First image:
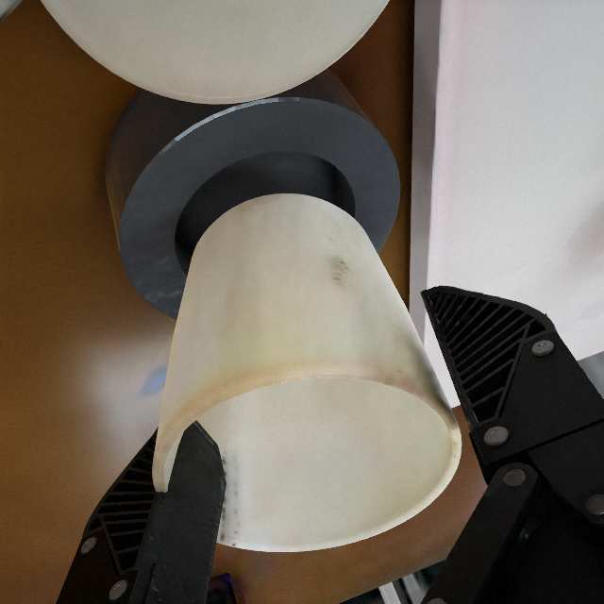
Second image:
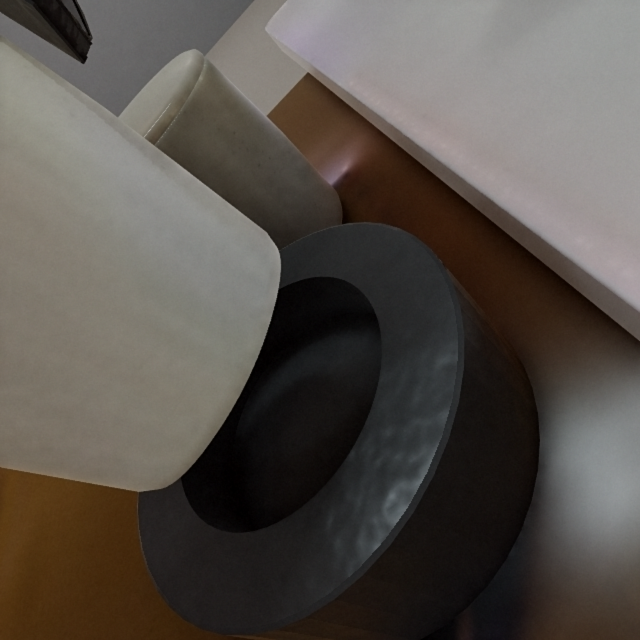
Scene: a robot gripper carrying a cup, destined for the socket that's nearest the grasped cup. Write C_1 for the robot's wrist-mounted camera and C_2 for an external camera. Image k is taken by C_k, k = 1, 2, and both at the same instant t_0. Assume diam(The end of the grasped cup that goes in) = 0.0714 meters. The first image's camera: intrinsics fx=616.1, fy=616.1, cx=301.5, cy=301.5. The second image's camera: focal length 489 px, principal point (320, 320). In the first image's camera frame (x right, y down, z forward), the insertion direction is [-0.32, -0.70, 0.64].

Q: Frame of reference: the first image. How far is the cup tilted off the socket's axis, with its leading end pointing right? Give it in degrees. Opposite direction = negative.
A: 10
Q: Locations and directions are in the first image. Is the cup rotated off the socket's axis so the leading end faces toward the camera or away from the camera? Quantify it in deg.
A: Away, 10 deg
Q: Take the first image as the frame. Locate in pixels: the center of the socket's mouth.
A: (268, 232)
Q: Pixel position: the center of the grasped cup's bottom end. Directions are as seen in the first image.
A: (282, 266)
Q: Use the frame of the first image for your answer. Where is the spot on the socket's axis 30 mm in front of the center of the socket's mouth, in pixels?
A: (291, 284)
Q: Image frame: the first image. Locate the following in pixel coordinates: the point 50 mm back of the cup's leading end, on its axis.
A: (295, 364)
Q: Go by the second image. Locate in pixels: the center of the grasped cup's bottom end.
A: (212, 358)
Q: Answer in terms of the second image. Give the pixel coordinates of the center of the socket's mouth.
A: (268, 389)
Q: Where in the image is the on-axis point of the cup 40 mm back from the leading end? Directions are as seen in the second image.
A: (47, 284)
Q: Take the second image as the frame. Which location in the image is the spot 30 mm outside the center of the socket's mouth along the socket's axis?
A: (181, 337)
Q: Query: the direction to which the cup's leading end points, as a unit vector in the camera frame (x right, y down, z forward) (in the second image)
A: [0.79, 0.44, 0.42]
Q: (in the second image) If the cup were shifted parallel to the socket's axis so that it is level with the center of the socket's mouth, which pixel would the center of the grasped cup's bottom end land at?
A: (267, 391)
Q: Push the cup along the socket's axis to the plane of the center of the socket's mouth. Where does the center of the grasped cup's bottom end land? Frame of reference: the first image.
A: (267, 233)
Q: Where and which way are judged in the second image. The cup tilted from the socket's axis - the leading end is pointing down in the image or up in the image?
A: Up
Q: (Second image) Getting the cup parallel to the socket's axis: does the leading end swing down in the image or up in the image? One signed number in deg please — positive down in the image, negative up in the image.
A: 6
